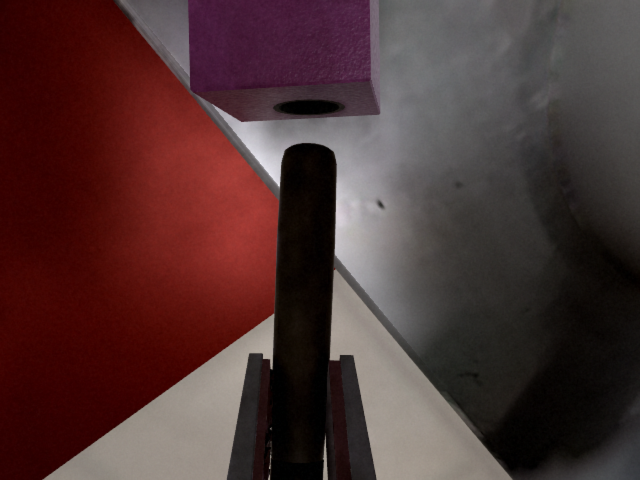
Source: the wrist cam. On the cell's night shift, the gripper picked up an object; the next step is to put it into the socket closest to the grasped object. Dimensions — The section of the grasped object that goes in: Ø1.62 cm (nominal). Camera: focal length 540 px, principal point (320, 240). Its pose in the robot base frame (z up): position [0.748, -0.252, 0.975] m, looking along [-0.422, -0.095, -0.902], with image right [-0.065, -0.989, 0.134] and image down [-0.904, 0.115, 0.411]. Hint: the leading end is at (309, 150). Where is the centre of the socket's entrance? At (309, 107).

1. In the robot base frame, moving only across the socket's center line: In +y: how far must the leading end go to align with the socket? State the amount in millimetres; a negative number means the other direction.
0.2
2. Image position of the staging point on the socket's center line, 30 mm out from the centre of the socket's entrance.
(311, 214)
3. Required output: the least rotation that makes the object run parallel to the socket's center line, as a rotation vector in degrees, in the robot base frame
[1, -11, 4]
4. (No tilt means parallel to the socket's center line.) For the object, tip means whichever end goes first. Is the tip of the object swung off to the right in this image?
Yes.
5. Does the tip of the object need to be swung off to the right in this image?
No.
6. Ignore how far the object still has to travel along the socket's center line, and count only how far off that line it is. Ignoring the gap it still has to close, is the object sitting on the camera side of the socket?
No
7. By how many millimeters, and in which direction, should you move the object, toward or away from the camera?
3.3 mm toward the camera
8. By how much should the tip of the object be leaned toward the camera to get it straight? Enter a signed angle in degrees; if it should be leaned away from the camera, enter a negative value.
11°
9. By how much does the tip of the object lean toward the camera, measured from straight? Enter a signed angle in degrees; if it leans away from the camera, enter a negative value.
-11°
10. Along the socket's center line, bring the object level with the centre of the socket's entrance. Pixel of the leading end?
(308, 110)
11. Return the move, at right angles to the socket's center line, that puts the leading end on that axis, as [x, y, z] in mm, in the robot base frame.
[1.3, 0.2, 3.0]
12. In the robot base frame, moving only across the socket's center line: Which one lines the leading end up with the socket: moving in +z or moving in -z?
+z
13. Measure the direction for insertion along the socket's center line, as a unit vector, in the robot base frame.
[0.92, -0.10, -0.39]
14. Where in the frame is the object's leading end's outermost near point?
(309, 141)
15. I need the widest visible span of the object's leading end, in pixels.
51 px
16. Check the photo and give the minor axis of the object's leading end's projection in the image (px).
17 px
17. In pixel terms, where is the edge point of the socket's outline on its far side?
(309, 114)
